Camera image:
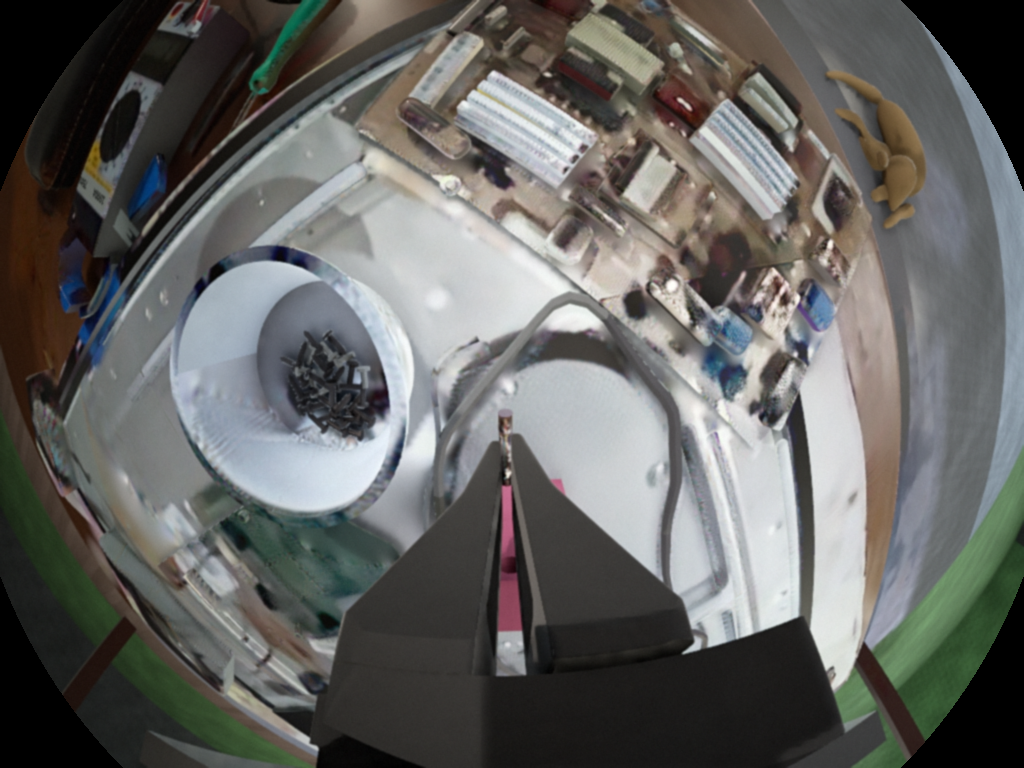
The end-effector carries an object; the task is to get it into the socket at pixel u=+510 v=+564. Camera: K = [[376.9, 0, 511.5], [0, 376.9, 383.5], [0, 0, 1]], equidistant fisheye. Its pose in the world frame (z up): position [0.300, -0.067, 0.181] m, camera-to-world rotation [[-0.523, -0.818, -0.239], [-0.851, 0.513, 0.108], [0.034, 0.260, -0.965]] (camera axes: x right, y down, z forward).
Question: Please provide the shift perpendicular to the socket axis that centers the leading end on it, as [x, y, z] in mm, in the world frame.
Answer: [0.0, 0.0, 8.0]
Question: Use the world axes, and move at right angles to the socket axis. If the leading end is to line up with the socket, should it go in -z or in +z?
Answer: +z
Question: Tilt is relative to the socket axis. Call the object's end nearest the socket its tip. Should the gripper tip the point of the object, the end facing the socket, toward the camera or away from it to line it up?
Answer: Toward the camera
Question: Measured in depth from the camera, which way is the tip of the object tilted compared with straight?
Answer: Away from the camera
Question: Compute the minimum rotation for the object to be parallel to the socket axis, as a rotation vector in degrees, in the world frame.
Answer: [5, 8, 0]
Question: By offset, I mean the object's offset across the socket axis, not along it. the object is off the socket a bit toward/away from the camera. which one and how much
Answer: away, 8.0 mm
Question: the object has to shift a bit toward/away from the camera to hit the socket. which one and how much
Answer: toward, 8.0 mm
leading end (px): [506, 481]
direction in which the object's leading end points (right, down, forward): [0.03, 0.91, 0.42]
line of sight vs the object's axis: 51 degrees
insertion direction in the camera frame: [0.03, 0.96, 0.26]
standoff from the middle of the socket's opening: 28.6 mm
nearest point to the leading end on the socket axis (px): [507, 495]
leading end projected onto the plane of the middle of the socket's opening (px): [509, 550]
